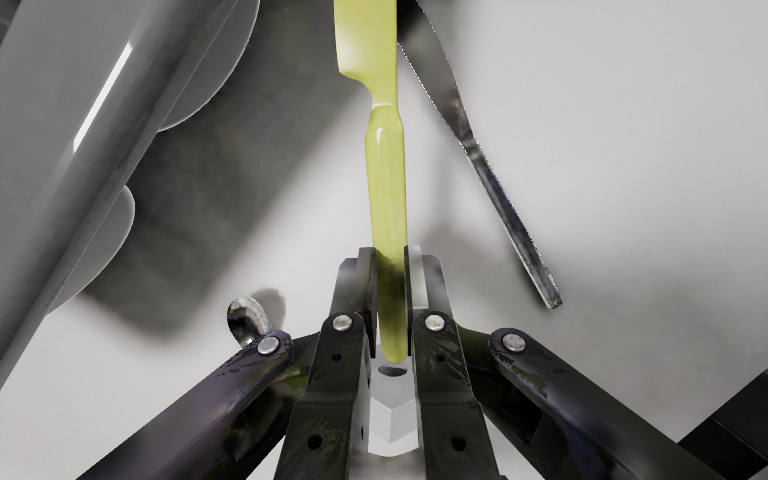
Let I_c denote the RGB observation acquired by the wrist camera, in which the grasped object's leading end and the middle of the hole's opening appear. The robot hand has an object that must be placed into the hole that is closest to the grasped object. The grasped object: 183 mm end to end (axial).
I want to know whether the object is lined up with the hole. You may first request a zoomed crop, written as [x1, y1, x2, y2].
[310, 280, 480, 450]
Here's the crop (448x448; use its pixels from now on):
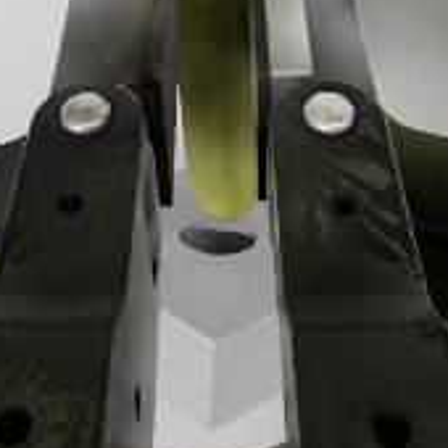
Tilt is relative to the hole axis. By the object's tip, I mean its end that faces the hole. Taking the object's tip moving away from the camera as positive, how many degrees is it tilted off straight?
-5°
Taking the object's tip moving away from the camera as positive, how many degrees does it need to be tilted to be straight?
5°
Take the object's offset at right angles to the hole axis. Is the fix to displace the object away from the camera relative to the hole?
Yes
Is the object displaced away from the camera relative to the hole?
No
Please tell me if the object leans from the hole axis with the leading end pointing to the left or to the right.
right
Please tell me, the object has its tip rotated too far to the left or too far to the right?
Too far to the right.
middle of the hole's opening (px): (218,237)
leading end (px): (225,205)
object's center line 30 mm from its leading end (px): (218,66)
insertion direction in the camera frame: [-0.02, 0.88, 0.47]
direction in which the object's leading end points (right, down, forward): [0.05, 0.92, 0.39]
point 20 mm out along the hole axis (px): (222,165)
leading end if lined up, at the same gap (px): (222,165)
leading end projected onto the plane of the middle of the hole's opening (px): (220,279)
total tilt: 7°
